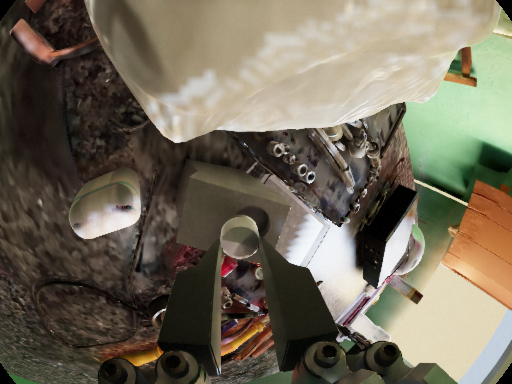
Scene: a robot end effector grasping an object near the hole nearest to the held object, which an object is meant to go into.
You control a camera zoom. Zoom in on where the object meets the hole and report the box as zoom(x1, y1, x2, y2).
zoom(160, 140, 290, 270)
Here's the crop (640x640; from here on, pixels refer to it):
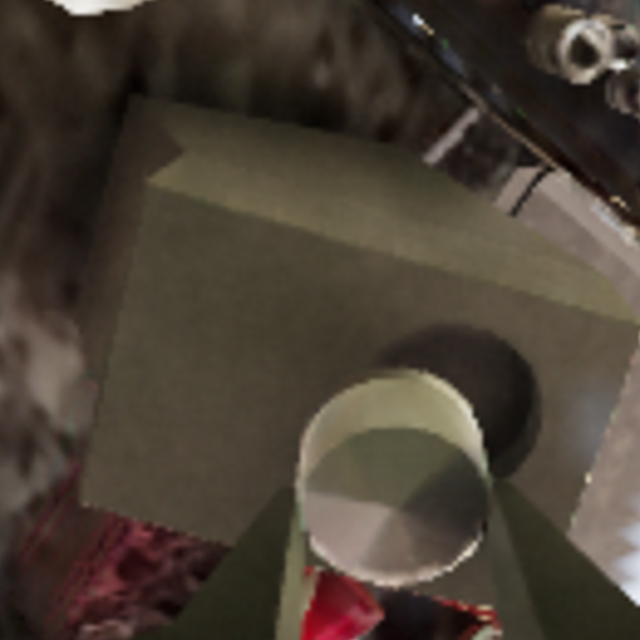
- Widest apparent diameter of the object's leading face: 176 px
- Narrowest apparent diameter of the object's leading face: 154 px
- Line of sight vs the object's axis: 28 deg
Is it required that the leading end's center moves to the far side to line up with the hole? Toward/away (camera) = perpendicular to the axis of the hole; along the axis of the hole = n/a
Yes
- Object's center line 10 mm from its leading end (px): (394, 495)
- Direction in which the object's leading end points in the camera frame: [-0.10, -0.30, 0.95]
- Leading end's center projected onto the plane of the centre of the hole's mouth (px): (389, 384)
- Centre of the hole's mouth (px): (448, 414)
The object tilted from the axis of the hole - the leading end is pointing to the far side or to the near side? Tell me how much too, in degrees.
Near side, 4 deg
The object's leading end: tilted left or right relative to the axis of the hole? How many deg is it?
Left, 1 deg
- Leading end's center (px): (390, 446)
